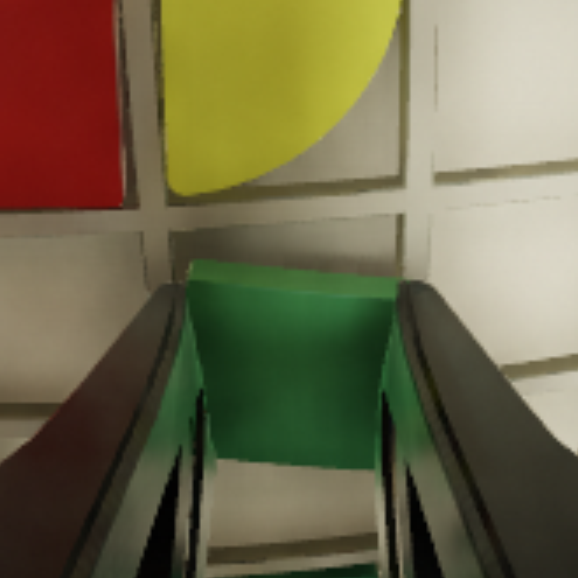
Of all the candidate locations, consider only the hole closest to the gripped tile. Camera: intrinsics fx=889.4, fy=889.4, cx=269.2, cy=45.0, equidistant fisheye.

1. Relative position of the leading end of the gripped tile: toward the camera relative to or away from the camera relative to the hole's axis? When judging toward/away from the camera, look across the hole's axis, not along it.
Away
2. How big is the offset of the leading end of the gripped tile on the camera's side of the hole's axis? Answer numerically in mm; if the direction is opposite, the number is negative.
-3.2
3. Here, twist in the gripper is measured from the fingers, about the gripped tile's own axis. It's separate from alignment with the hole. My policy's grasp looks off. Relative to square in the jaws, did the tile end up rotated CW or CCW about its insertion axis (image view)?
CW
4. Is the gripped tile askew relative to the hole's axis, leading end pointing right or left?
Right
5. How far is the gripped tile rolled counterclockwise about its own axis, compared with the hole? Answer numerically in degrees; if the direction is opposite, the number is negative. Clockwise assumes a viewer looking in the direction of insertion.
-8
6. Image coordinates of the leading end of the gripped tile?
(291, 360)
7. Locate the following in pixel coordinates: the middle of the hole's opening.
(291, 321)
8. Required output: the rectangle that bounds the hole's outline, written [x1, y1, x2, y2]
[169, 213, 404, 414]
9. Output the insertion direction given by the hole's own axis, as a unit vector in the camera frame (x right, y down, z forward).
[-0.09, -0.28, 0.96]
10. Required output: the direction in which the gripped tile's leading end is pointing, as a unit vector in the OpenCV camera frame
[0.02, -0.26, 0.96]
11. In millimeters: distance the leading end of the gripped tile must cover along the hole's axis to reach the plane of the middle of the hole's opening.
3.3 mm
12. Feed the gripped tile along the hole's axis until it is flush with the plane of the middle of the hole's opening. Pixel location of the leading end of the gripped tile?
(288, 344)
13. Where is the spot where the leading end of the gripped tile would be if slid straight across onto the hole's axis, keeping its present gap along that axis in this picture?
(294, 337)
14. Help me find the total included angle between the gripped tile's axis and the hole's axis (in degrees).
7°
